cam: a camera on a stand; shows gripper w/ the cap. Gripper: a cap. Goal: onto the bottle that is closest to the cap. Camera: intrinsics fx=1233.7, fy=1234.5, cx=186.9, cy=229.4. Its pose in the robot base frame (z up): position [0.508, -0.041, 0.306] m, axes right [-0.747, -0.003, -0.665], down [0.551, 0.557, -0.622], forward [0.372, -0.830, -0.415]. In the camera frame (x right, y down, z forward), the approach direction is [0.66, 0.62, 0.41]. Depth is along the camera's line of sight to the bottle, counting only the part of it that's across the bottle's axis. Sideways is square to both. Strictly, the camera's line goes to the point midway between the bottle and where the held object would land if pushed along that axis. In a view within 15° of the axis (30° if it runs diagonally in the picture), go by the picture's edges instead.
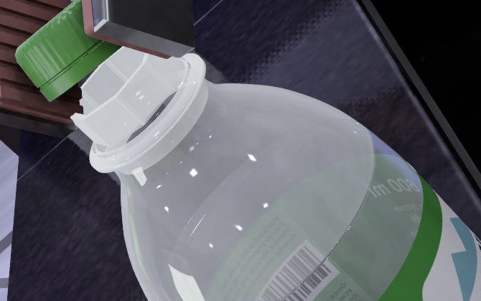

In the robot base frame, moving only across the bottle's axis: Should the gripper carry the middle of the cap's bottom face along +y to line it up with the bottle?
No
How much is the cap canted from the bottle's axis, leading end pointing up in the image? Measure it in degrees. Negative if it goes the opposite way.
-7
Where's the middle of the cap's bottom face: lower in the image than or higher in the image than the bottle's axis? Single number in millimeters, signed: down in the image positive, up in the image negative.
-2.7
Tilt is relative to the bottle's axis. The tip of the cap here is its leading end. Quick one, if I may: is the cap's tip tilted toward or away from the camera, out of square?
Toward
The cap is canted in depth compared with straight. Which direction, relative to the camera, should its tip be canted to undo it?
Away from the camera
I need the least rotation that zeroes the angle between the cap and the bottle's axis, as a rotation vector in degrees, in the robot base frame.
[-15, 2, 0]
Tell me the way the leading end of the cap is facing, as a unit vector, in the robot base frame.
[0.03, 0.27, -0.96]
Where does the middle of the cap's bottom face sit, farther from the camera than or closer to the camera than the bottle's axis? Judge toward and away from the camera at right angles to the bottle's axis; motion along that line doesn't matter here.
Closer
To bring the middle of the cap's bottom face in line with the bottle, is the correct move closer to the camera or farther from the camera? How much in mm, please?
Farther, 5.7 mm
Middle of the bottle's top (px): [110, 77]
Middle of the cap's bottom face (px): [107, 54]
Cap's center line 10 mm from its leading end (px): [74, 13]
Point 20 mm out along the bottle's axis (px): [39, 7]
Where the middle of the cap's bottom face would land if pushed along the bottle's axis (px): [126, 73]
